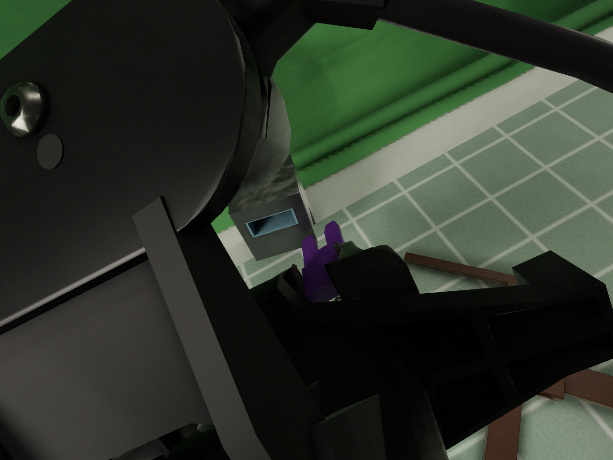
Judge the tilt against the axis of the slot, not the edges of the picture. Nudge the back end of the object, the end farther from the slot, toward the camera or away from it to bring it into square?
Away from it

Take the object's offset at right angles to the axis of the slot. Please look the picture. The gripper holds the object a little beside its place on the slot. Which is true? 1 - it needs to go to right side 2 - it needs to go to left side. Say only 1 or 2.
2

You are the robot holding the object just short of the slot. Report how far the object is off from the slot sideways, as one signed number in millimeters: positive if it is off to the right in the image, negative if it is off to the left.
+26.6 mm

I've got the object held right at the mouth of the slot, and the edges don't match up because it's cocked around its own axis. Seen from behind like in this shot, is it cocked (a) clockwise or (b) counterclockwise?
b

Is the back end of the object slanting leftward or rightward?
It slants leftward.

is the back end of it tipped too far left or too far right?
left

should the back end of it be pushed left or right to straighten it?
right

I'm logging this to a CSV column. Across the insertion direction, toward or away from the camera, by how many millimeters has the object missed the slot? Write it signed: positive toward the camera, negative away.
-9.8

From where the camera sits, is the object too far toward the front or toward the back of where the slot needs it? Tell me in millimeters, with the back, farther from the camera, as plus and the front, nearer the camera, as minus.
+9.8 mm

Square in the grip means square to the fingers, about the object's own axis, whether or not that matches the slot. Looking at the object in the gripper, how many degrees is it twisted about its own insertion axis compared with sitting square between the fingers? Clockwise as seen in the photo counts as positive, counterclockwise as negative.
-8°

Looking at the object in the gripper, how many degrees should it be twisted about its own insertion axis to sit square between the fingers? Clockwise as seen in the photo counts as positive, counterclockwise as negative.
8°
